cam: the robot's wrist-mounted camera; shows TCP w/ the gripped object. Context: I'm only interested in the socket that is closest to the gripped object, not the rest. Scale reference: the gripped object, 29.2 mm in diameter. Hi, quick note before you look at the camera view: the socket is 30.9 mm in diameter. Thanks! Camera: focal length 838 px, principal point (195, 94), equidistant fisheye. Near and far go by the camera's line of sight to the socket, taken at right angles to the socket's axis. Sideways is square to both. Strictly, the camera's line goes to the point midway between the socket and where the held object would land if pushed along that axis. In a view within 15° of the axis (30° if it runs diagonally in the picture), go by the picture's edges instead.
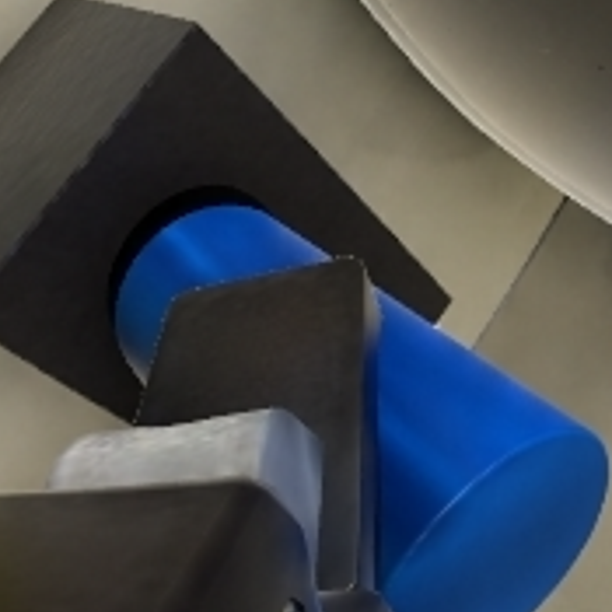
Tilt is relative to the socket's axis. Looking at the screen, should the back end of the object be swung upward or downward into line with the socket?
upward
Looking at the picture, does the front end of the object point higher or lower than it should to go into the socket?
higher
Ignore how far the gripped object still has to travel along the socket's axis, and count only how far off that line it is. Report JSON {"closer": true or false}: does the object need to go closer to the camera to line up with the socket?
{"closer": false}
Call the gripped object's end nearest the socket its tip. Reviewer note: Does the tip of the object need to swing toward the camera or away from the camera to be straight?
The tip needs to swing 2.0° toward the camera.
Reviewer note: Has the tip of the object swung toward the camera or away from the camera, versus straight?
The tip has swung 2.0° away from the camera.
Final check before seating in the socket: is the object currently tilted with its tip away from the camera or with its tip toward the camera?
It is tilted with its tip 2.0° away from the camera.
